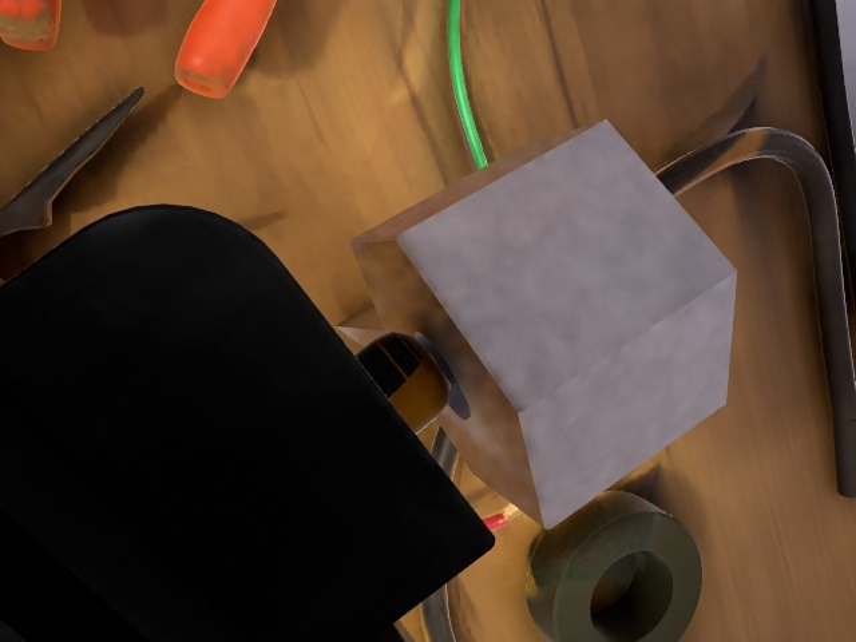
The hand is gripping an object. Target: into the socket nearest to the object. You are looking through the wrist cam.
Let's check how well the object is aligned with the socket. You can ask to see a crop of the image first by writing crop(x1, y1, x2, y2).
crop(330, 230, 570, 470)
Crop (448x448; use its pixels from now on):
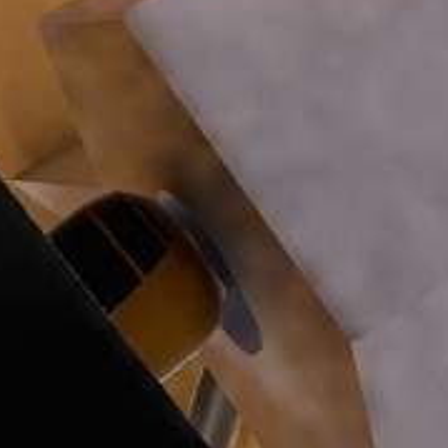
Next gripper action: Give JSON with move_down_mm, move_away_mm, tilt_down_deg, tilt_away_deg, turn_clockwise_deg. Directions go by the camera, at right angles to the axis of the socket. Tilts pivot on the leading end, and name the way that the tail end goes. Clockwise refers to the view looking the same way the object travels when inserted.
{"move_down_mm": 3.2, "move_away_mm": 5.0, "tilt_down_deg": -7, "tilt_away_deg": -8, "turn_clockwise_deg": 0}
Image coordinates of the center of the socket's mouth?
(206, 274)
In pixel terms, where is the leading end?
(192, 238)
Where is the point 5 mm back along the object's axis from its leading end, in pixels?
(146, 276)
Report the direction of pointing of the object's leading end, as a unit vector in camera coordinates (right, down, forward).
[0.78, -0.61, 0.11]
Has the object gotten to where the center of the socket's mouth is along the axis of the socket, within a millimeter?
Yes
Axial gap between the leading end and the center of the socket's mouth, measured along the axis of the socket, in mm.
0.6 mm
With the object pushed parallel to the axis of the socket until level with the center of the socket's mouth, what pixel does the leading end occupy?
(198, 235)
